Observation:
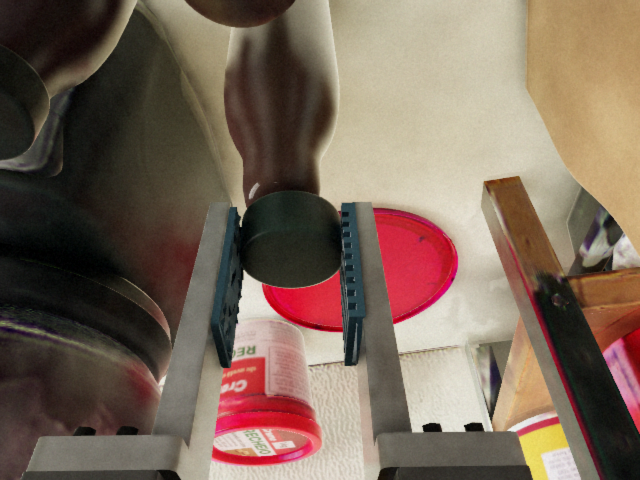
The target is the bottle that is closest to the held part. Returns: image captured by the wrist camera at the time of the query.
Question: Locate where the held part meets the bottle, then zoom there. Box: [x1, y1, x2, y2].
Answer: [210, 100, 390, 280]
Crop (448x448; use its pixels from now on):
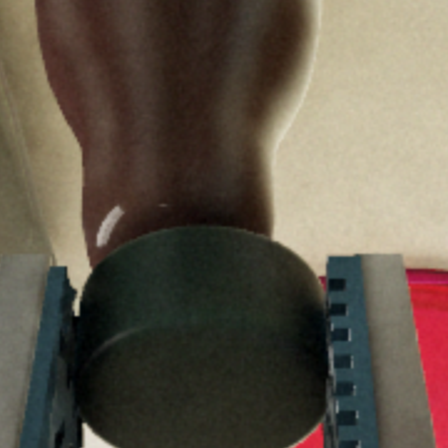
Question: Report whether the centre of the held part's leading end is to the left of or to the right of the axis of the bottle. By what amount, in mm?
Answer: 3.2 mm right
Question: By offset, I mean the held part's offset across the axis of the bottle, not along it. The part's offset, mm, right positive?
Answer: 3.2 mm
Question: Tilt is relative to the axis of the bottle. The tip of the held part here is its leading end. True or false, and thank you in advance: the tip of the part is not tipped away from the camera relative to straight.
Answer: True
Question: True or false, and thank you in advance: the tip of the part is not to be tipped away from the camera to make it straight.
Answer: False
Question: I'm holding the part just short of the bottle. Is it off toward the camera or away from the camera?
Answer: It's off toward the camera.
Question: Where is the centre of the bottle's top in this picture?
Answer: x=179, y=267
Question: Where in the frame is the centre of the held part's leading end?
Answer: x=203, y=308
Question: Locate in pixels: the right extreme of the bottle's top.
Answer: x=257, y=266
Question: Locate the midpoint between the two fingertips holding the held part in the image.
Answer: x=205, y=326
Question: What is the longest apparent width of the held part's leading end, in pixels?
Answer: 246
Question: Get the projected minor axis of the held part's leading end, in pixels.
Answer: 158
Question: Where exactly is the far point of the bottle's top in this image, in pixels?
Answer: x=180, y=318
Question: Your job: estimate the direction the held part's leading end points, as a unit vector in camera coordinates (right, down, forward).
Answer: [-0.04, -0.79, 0.61]
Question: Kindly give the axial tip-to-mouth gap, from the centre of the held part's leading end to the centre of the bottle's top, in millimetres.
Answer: 10.6
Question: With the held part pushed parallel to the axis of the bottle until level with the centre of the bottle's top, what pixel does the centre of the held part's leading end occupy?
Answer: x=202, y=248
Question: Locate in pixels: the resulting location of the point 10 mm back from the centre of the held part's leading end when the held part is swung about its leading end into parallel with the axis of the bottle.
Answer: x=204, y=368
